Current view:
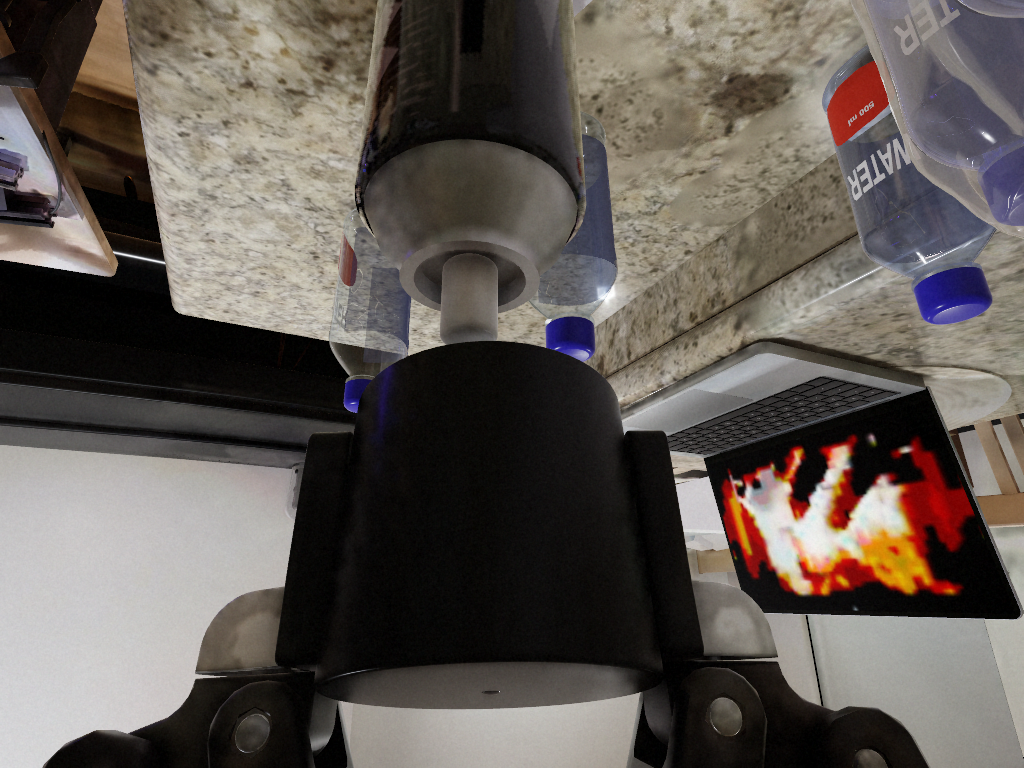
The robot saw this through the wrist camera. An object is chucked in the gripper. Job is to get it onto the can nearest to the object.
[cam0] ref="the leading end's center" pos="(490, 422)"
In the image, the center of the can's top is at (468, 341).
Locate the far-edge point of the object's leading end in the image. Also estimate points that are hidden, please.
(487, 480)
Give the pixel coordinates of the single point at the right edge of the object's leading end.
(616, 423)
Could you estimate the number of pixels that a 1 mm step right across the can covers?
4.9
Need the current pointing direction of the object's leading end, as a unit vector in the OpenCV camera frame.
[-0.03, -0.81, 0.59]
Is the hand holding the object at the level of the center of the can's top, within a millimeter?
no
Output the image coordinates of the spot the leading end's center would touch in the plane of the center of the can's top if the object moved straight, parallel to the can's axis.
(490, 348)
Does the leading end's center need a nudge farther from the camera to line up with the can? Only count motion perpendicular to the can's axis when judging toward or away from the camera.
no
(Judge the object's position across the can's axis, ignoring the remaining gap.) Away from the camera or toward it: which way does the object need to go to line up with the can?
toward
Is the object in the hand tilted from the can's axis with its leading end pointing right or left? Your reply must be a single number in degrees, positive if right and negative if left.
0
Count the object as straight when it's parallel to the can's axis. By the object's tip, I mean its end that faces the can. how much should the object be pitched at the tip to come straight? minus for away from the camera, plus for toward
+15°
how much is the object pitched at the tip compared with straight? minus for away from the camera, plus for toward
-15°
